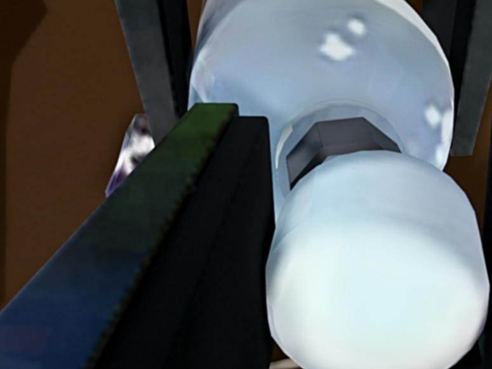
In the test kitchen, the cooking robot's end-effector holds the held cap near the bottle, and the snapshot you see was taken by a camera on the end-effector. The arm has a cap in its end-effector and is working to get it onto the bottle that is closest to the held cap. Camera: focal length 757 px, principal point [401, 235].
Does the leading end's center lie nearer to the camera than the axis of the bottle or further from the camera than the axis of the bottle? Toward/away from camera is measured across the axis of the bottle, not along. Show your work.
Leading end at [377, 243], bottle at [353, 200]
Gap along the axis ≈ 20.3 mm
Pushed straight on, it lands at [350, 167]
Its miss has a component of 31.5 px nearer to the camera
Scale that way ≈ 6.79 px/mm
Offset = 31.5 / 6.79 = 4.6 mm
So: nearer
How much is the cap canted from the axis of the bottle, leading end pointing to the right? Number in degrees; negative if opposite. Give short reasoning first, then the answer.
Leading end at [377, 243]
10 mm back along its center line: [375, 296]
If it were straight, that would be at [395, 293]
The difference has a component of 19.3 px to the left
At about 10.36 px/mm, that's 19.3 / 10.36 = 1.9 mm
Its tail end leans asin(1.9 / 10) = 11° that way, so its leading end points to the right
So: 11
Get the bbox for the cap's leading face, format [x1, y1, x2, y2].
[276, 150, 478, 323]
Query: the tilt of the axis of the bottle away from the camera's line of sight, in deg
27
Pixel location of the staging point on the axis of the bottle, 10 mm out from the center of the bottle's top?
[364, 235]
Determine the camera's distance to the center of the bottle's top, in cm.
10.2 cm
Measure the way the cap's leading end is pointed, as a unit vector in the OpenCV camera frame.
[-0.01, -0.51, 0.86]
